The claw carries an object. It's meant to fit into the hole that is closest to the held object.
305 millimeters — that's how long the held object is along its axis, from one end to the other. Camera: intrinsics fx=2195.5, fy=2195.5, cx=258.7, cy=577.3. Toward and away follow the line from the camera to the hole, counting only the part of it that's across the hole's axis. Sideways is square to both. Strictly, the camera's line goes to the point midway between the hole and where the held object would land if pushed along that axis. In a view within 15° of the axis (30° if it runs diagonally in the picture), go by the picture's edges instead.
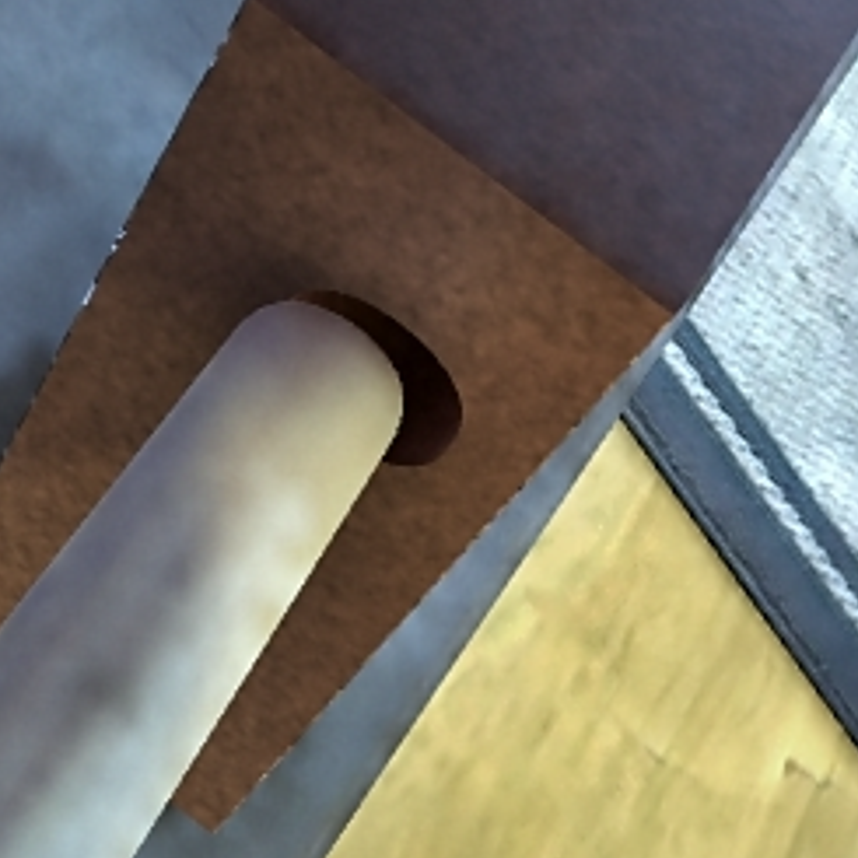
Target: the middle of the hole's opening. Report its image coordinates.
[364, 380]
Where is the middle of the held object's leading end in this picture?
[334, 355]
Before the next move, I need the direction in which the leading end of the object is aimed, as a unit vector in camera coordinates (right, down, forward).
[0.37, -0.57, 0.73]
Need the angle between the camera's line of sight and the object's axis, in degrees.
37 degrees
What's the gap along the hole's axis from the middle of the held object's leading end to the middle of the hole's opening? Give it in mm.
1 mm
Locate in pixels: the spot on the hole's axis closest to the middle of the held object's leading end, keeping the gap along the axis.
[354, 393]
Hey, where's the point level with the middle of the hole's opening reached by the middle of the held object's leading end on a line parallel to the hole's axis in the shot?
[344, 342]
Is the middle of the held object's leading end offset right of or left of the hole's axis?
left
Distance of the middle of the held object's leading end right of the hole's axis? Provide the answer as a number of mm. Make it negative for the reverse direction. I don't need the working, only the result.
-2
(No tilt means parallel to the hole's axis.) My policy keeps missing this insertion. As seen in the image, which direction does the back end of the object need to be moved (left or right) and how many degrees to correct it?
Left, 3 degrees
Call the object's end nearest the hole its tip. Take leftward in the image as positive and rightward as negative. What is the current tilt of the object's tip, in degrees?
3°
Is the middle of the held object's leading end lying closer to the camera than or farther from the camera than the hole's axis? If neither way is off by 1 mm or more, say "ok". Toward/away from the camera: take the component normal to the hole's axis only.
closer
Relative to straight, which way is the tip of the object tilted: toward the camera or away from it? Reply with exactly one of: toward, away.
away
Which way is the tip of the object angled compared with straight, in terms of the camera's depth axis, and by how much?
Away from the camera, 9°
